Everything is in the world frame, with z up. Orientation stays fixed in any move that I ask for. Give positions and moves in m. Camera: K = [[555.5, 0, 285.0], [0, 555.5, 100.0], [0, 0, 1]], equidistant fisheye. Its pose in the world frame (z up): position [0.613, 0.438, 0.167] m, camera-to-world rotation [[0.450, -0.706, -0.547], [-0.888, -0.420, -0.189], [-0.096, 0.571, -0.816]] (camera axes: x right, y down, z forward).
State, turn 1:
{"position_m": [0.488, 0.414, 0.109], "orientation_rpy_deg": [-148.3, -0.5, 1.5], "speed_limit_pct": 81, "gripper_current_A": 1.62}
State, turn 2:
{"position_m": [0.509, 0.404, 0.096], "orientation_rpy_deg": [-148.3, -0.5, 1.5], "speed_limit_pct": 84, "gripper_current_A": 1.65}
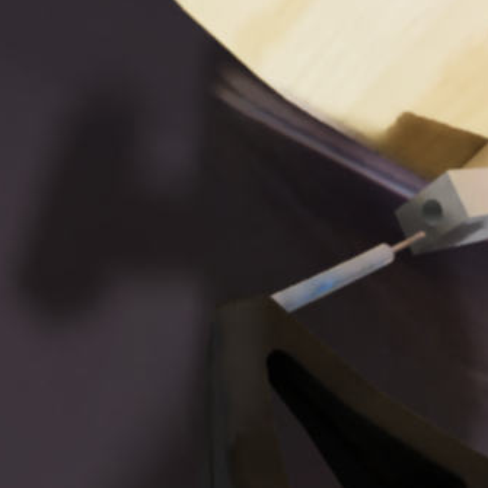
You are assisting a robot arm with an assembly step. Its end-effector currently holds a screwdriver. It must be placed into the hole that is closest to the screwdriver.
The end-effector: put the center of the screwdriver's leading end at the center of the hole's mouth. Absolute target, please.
[0.509, 0.399, 0.085]
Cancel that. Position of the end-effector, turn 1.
[0.488, 0.414, 0.109]
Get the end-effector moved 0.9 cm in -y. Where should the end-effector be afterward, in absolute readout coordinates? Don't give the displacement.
[0.509, 0.395, 0.096]
